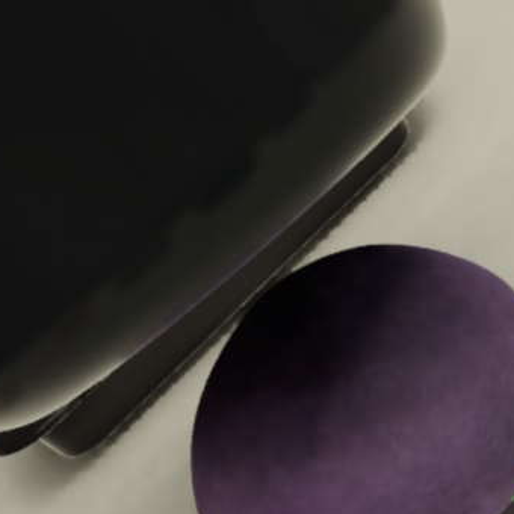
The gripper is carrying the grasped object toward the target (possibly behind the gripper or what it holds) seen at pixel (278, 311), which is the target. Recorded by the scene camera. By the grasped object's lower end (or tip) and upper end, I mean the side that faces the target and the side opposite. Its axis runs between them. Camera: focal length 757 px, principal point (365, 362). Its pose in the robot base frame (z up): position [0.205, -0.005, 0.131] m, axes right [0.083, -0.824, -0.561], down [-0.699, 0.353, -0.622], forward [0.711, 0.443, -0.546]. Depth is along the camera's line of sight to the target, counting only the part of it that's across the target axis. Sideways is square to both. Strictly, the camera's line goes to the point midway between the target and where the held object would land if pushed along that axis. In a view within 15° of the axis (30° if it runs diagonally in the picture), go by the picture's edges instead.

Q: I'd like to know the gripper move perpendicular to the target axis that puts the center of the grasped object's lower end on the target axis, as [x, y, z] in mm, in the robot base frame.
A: [-4.4, 0.3, 0.0]
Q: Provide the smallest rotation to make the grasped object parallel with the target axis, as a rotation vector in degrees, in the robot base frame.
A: [7, -15, 0]
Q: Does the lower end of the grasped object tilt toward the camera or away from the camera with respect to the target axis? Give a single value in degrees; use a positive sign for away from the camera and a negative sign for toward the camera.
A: -16
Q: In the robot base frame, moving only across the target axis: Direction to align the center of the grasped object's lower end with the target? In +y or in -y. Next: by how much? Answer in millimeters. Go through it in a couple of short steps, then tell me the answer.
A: Move right ≈ -2.7 mm, along [0.56, -0.83, 0.00]
Move away from the camera ≈ -3.4 mm, along [0.83, 0.56, 0.00]
y: -2.7 × -0.83 + -3.4 × 0.56 = 0.3 mm
=> +y, 0.3 mm
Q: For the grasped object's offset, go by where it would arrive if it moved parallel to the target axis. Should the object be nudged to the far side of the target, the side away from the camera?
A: No
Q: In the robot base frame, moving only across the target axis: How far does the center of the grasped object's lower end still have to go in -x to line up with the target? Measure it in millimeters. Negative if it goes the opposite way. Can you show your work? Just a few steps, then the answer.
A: Move right ≈ -2.7 mm, along [0.56, -0.83, 0.00]
Move away from the camera ≈ -3.4 mm, along [0.83, 0.56, 0.00]
x: -2.7 × 0.56 + -3.4 × 0.83 = -4.3 mm
=> 4.3
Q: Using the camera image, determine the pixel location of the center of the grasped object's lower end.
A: (234, 242)
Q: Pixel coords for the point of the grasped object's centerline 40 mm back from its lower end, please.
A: (70, 51)
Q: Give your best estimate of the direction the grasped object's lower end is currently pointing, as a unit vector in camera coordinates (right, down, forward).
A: [0.62, 0.73, 0.29]
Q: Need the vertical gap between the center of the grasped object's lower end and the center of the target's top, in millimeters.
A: 14.1 mm
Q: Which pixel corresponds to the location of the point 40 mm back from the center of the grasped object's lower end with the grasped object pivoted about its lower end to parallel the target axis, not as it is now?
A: (59, 52)
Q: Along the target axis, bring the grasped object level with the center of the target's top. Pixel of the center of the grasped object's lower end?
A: (284, 295)
